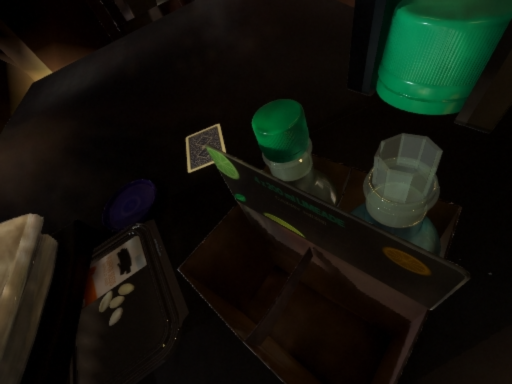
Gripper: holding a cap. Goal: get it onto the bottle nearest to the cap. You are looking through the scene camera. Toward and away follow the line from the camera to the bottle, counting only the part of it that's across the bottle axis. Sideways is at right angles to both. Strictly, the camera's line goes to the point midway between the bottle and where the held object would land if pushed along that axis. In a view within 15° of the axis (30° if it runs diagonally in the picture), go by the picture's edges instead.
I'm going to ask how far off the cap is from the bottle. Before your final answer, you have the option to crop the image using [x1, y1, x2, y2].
[262, 20, 512, 270]
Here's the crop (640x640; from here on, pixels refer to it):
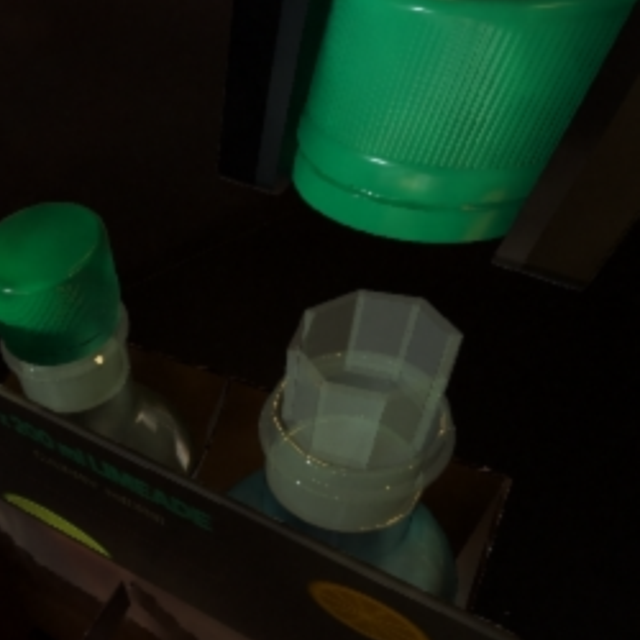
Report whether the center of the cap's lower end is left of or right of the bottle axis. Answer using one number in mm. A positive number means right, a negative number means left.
0.5
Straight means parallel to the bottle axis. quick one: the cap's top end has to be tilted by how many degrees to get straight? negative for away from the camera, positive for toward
+8°
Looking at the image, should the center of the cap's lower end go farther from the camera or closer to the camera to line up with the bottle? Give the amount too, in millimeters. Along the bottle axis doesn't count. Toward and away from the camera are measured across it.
Closer, 1.9 mm
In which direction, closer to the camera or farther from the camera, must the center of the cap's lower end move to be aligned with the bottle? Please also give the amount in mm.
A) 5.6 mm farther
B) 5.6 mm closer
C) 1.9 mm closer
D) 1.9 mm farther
C
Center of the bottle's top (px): [372, 342]
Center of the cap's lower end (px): [417, 177]
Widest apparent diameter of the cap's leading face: 267 px
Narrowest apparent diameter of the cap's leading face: 119 px
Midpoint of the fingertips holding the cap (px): [422, 177]
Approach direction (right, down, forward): [0.30, 0.57, 0.77]
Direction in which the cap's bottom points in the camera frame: [0.14, 0.64, 0.76]
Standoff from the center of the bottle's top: 23.7 mm
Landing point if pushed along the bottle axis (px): [378, 332]
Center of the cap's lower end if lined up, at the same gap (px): [408, 188]
